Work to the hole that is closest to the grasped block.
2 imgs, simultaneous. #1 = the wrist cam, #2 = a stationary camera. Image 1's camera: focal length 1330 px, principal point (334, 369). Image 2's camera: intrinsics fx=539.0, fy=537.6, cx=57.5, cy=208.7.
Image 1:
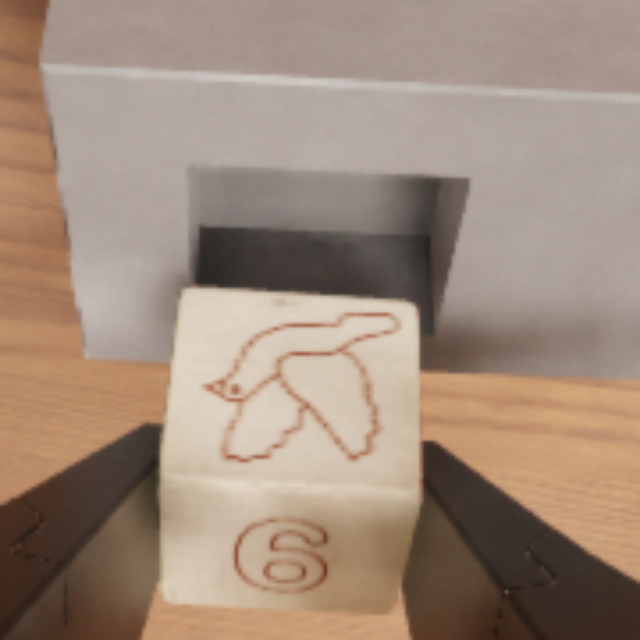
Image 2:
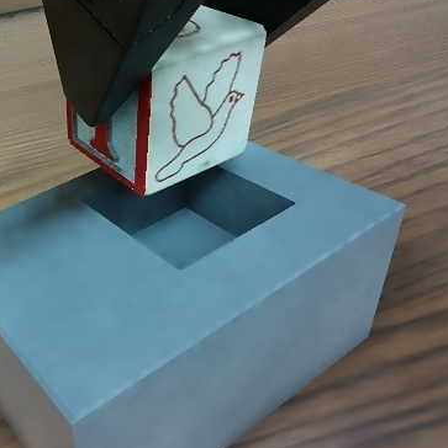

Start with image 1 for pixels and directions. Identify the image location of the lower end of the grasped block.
(293, 361)

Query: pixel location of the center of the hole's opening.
(321, 257)

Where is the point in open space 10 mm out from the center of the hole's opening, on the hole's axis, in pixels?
(320, 321)

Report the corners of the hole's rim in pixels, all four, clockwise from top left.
(186, 164), (472, 177), (434, 336), (191, 326)

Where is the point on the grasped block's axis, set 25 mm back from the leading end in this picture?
(285, 521)

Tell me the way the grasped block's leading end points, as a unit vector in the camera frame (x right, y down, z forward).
[0.02, -0.79, 0.61]

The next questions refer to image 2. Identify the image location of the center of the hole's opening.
(183, 201)

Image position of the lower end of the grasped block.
(153, 148)

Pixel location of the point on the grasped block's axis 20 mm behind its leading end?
(158, 69)

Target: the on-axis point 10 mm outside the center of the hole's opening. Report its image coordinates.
(184, 163)

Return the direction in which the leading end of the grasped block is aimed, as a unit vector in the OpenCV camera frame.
[0.05, 0.80, 0.60]

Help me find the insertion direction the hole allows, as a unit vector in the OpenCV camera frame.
[0.12, 0.82, 0.55]

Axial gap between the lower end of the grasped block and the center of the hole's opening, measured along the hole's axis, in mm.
7.4 mm

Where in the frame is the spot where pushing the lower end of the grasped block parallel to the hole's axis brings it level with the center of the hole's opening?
(154, 175)

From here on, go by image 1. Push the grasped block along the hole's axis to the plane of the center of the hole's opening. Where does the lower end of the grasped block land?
(294, 316)

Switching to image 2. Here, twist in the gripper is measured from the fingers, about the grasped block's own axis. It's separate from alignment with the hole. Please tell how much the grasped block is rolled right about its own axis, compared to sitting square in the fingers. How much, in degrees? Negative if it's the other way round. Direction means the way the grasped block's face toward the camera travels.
-1

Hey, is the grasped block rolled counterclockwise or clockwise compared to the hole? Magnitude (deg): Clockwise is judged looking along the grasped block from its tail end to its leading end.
0°

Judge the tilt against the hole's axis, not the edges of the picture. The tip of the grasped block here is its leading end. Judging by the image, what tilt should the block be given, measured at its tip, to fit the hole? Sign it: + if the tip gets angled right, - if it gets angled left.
4°

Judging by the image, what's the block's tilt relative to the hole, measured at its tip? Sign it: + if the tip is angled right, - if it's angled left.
-4°

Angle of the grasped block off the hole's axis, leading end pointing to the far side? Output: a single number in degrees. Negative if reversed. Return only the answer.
3

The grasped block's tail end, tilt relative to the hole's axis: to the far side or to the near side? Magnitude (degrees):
Near side, 3°

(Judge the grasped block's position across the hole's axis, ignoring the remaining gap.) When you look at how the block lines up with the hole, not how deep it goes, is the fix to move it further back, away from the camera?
No

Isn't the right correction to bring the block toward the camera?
Yes

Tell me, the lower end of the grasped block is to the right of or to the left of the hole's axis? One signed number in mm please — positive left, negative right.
6.8

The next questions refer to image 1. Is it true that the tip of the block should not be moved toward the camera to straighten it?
No
